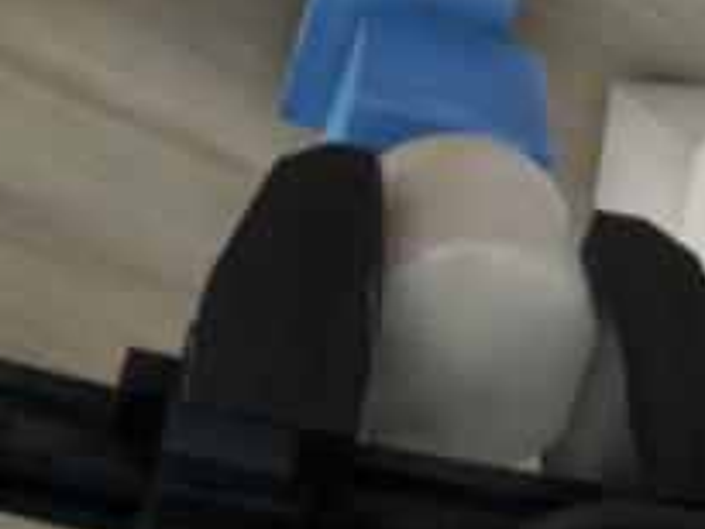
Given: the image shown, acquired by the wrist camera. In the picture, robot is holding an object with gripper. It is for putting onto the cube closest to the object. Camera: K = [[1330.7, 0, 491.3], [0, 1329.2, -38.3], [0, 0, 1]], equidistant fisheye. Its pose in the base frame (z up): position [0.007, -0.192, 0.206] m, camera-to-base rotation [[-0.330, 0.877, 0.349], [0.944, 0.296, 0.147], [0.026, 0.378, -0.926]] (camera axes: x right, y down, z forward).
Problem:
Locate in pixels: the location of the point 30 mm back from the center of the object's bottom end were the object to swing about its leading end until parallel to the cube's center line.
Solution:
[453, 392]
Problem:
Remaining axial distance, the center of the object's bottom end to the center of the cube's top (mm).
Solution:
8 mm
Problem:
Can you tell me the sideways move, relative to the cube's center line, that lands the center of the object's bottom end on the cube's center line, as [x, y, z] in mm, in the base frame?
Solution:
[3.3, -3.1, 0.0]
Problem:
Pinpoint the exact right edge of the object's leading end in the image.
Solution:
[567, 236]
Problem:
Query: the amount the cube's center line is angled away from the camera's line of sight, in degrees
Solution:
33 degrees
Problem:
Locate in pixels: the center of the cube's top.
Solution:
[422, 215]
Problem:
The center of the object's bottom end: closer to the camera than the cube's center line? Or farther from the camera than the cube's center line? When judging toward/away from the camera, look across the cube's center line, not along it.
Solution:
closer
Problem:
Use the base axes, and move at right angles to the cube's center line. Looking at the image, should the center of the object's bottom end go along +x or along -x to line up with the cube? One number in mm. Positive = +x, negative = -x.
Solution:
+3
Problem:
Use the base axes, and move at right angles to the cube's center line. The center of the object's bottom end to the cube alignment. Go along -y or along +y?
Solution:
-y
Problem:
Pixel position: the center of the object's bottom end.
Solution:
[452, 237]
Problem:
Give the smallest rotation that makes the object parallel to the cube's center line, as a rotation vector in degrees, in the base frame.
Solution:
[0, 8, 0]
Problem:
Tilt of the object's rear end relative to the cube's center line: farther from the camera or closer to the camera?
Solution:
closer
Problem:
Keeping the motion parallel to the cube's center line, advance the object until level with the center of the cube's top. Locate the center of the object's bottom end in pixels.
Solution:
[452, 201]
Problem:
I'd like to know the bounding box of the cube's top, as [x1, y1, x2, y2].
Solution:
[294, 95, 558, 322]
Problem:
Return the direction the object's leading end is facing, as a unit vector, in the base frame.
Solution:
[0.13, -0.01, -0.99]
